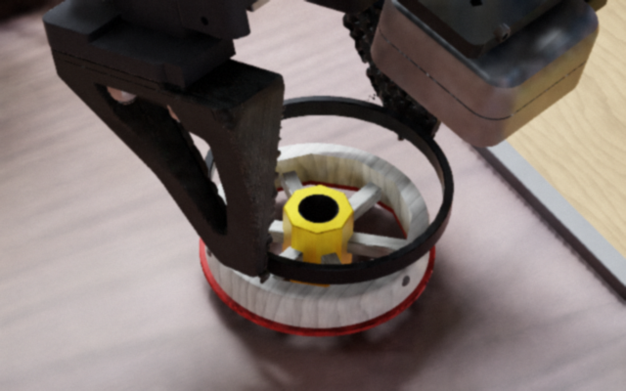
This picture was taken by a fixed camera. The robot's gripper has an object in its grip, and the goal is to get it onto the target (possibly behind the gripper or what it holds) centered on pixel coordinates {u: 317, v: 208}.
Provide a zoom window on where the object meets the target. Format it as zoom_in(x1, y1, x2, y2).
zoom_in(220, 10, 560, 350)
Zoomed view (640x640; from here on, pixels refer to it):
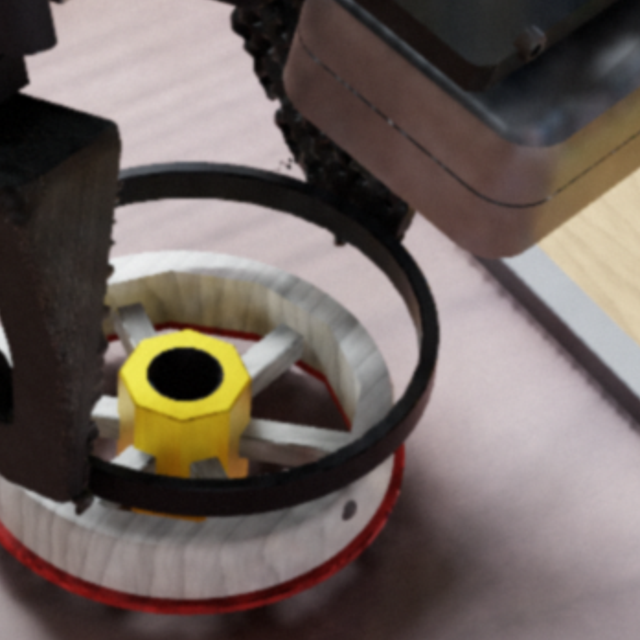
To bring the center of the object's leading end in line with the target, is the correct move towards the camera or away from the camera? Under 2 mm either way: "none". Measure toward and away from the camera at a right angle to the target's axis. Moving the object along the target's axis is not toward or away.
none
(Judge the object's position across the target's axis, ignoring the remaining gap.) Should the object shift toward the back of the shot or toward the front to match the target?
Toward the back
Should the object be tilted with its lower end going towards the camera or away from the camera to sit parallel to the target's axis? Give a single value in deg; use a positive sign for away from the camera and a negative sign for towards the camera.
0
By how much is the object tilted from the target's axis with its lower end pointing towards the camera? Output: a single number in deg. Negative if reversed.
0
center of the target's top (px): [183, 373]
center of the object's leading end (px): [200, 347]
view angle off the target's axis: 45°
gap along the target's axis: 6.9 mm
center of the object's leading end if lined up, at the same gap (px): [184, 341]
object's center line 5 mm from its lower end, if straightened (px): [201, 323]
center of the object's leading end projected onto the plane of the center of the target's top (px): [199, 379]
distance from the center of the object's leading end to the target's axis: 2.7 mm
